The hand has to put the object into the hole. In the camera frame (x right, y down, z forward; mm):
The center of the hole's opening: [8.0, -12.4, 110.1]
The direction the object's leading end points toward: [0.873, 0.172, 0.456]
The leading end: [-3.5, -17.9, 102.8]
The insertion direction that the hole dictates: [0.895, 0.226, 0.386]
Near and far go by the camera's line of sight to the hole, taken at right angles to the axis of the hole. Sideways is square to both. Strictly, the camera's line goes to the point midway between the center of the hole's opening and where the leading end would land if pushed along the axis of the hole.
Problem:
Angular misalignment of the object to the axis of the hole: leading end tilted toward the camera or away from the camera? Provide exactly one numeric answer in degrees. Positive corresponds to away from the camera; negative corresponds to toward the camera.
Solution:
5
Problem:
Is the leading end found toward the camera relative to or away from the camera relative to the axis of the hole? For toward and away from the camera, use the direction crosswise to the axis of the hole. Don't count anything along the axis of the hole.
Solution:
Toward
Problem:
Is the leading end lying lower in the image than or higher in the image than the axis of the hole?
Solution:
Higher
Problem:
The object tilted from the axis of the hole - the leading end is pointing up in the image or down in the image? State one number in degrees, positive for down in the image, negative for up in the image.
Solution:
-2
